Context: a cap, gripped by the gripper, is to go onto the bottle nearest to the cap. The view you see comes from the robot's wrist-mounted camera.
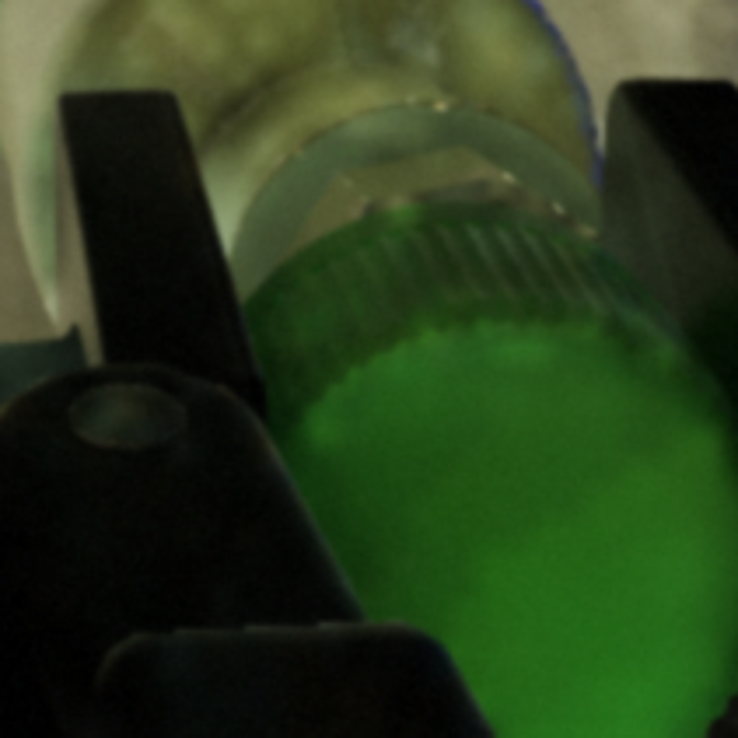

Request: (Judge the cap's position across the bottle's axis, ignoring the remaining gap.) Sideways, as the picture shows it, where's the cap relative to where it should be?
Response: Too far left
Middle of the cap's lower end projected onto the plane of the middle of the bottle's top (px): (364, 351)
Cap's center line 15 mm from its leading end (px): (506, 570)
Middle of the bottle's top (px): (469, 354)
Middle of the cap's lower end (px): (444, 446)
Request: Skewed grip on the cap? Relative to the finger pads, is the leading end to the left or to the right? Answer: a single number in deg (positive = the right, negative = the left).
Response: 1
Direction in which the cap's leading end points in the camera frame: [-0.04, -0.15, 0.99]
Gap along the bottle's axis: 23.8 mm
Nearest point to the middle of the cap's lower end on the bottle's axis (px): (565, 449)
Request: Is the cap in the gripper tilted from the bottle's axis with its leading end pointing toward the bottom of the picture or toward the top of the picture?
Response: Up
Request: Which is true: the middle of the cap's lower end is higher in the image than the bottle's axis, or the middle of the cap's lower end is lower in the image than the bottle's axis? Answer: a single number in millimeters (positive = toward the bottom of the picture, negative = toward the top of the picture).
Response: -0.3
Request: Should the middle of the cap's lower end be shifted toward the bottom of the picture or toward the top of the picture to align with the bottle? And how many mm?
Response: Down, 0.3 mm
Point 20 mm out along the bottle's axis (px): (547, 432)
